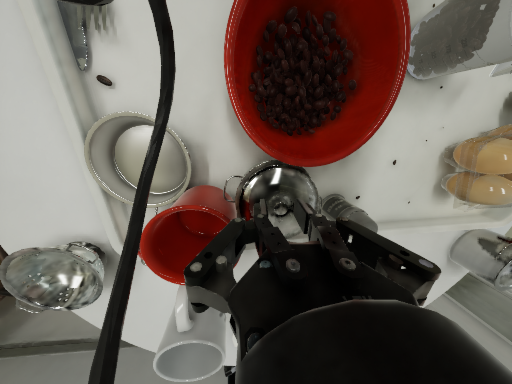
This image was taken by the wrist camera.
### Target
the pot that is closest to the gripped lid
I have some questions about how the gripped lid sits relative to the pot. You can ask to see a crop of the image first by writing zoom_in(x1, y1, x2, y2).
zoom_in(170, 120, 330, 280)
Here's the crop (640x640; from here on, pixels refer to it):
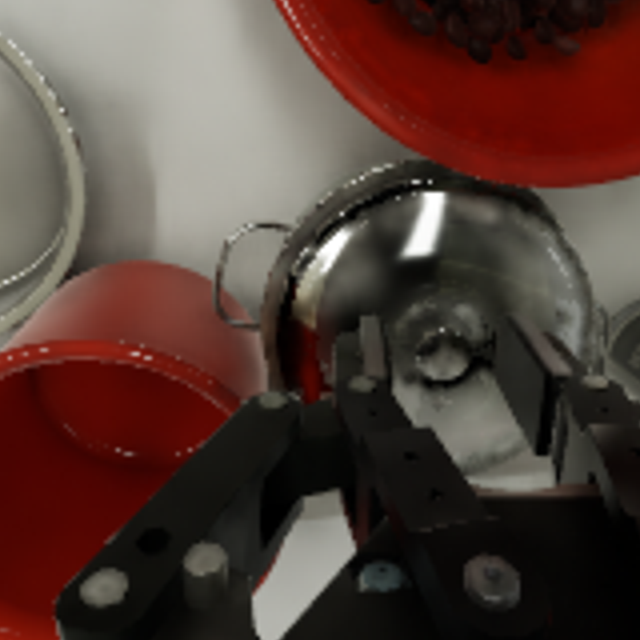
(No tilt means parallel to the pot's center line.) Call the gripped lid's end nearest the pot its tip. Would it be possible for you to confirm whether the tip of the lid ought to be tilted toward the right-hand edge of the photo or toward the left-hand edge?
It ought to be tilted toward the left-hand edge.
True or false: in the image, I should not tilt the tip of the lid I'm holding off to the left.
False
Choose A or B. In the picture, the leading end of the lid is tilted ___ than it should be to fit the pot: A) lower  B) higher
A
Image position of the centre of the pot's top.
(425, 323)
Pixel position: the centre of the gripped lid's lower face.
(436, 339)
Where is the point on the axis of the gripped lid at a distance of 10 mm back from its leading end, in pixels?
(443, 352)
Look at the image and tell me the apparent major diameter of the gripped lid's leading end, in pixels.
321 px
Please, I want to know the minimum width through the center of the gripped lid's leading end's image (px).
296 px
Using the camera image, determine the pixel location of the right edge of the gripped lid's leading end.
(593, 336)
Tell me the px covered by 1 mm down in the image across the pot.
3.1
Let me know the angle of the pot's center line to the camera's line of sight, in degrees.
28 degrees
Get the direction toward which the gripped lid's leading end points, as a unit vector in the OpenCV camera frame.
[-0.04, -0.27, 0.96]
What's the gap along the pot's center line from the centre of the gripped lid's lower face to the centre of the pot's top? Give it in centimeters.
Unclear at this size: probably 0 to 1.8 cm. A closer look would settle it.
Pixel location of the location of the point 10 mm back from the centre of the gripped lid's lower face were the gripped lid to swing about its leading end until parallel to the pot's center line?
(446, 354)
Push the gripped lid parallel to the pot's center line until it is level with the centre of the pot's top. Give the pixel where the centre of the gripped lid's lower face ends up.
(430, 329)
